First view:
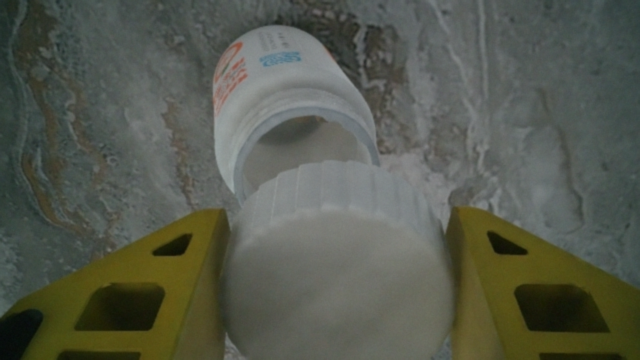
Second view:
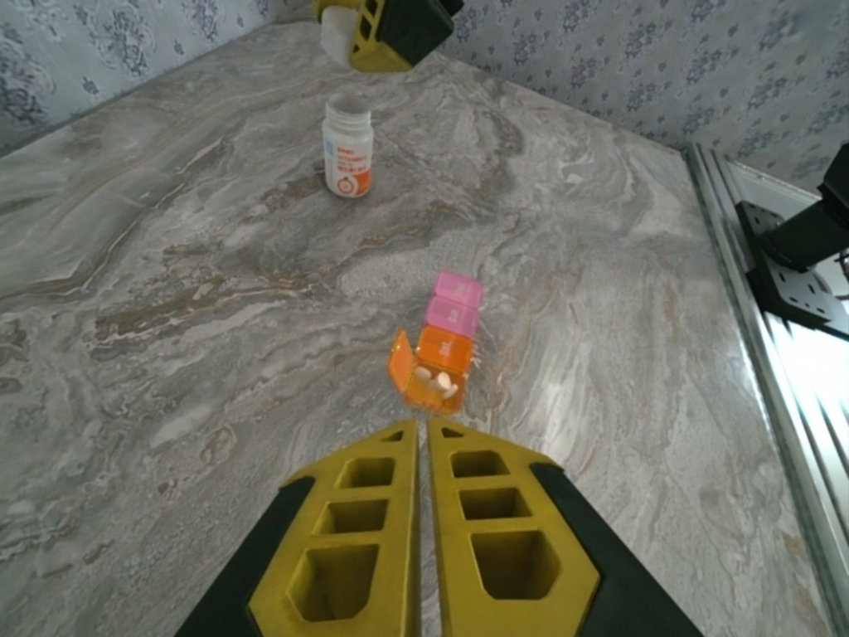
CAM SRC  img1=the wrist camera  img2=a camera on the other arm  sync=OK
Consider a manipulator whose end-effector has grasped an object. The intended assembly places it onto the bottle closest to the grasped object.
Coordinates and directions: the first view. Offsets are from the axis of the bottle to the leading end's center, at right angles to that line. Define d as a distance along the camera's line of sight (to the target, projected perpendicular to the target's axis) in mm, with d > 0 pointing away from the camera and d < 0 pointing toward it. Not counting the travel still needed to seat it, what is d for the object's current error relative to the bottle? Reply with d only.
1

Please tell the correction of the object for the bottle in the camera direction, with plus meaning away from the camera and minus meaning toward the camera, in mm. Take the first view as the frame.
-1 mm

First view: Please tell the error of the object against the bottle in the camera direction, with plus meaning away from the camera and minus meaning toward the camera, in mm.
+1 mm

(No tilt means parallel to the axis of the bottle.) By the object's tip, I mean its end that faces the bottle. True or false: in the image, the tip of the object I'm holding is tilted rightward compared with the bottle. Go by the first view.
True
